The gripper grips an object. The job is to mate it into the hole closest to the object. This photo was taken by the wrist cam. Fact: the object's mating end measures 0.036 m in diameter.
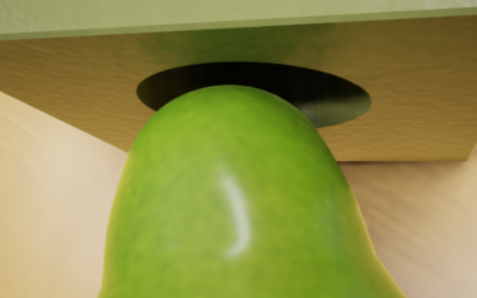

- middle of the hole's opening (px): [252, 103]
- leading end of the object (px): [216, 98]
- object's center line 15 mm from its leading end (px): [228, 192]
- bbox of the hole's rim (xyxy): [136, 61, 371, 131]
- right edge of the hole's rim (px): [368, 110]
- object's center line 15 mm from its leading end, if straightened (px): [210, 195]
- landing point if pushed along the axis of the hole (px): [216, 92]

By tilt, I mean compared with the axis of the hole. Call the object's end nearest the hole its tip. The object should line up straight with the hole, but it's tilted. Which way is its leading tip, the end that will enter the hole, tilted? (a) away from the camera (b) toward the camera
a

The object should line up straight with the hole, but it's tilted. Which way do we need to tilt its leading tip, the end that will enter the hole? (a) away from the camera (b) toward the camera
b

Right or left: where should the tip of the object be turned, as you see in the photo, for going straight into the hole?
right

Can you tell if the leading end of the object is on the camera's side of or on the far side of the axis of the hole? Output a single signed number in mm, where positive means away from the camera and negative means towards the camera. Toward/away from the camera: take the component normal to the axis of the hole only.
-5.0
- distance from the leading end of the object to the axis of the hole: 7.7 mm
